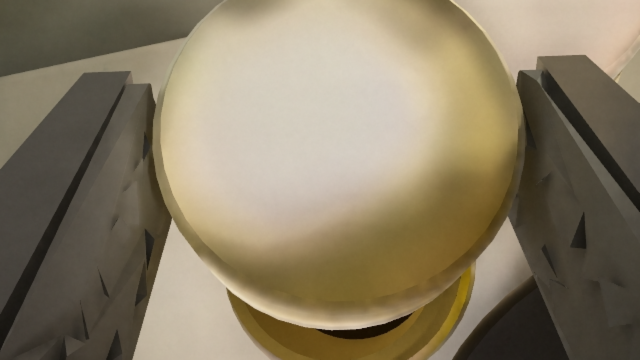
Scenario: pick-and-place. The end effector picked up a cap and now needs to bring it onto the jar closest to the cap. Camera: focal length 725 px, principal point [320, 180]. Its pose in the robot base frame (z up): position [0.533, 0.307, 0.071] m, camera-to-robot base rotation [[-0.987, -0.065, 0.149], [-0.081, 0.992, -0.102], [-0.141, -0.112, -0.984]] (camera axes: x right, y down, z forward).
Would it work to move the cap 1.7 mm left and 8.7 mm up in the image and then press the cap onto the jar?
Not yet. That move goes the wrong way. Swing the cap's rear end 8° left and 9° down in the image, pivoting on its leading end. Shift the cap 1.7 mm left and 8.7 mm down in the image. Then push it straight on.
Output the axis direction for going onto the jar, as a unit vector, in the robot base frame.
[0.00, 0.00, -1.00]
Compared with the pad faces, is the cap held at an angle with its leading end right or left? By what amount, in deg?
0°
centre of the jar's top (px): [333, 257]
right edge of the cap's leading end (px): [494, 173]
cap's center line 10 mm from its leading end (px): [337, 138]
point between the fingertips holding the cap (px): [335, 144]
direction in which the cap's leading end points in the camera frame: [0.01, 0.27, 0.96]
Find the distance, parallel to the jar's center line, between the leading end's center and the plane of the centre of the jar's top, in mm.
Hard to tell from nearly end-on: roughly 3 to 14 mm. A side view would help.
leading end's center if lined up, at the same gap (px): [319, 256]
